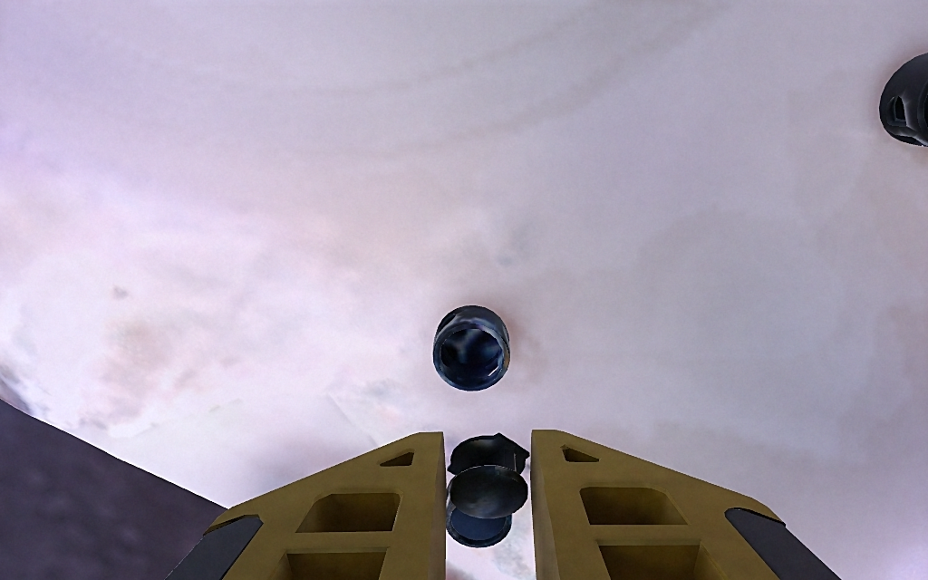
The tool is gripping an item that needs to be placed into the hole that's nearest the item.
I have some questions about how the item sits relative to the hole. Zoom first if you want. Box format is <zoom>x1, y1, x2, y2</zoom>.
<zoom>280, 260, 590, 570</zoom>
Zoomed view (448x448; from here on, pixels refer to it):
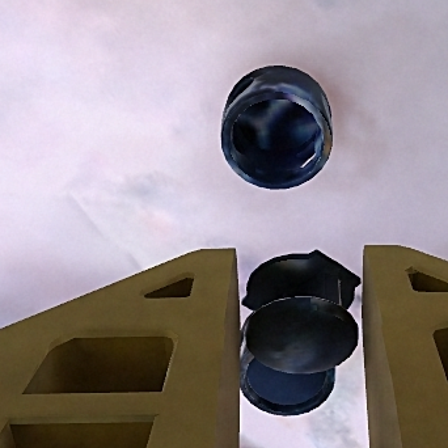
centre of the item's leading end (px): [300, 287]
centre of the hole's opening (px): [276, 142]
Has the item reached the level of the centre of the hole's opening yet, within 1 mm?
no
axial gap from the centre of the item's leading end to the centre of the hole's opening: 21.9 mm
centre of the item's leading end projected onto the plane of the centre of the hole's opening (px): [299, 192]
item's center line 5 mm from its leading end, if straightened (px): [300, 314]
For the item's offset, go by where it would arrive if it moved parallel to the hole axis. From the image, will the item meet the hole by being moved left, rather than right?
Yes
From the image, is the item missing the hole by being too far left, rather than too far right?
No
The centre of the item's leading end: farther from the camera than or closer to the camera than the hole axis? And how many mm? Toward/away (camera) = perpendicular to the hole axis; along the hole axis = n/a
8.2 mm farther
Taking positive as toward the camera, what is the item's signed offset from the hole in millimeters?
-8.2 mm
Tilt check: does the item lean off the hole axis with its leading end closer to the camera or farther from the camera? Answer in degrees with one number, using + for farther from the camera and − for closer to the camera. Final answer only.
-15
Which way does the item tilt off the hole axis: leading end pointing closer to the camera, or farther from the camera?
closer
